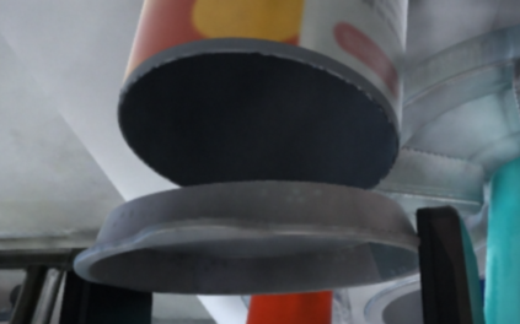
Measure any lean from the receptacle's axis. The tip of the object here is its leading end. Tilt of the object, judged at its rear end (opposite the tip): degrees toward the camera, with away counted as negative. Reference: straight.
-12°
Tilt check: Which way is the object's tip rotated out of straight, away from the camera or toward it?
The tip is rotated 12° toward the camera.
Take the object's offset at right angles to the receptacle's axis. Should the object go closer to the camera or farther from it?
Farther
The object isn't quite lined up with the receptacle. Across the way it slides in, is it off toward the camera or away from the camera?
toward
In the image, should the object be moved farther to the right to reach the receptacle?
No
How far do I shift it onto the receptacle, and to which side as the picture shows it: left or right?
2.4 mm to the left
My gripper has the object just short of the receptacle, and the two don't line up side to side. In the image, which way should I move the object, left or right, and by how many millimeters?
Left, 2.4 mm
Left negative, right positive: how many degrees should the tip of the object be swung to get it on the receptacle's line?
10°
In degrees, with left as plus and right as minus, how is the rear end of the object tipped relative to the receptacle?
-10°
